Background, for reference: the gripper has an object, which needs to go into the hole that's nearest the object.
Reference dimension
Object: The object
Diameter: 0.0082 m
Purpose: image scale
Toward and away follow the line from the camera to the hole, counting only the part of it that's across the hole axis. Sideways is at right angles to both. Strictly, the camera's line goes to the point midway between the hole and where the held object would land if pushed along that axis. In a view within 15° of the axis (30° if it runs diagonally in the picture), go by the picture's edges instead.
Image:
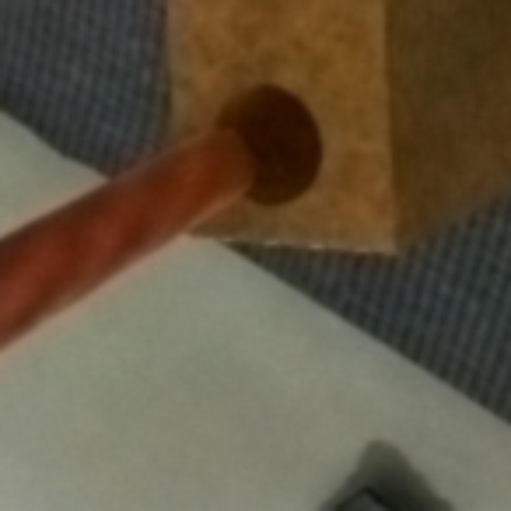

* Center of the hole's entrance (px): [266, 144]
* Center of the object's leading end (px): [220, 164]
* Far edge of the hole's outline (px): [217, 164]
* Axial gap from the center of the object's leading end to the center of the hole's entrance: 8 mm
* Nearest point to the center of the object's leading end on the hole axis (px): [236, 156]
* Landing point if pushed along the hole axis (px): [250, 152]

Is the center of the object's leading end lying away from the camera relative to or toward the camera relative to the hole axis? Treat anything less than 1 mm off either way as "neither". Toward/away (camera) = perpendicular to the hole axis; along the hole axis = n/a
Away

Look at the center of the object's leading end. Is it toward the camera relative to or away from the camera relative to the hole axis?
Away

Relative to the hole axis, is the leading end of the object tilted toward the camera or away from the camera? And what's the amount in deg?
Away, 9 degrees
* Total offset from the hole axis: 2 mm
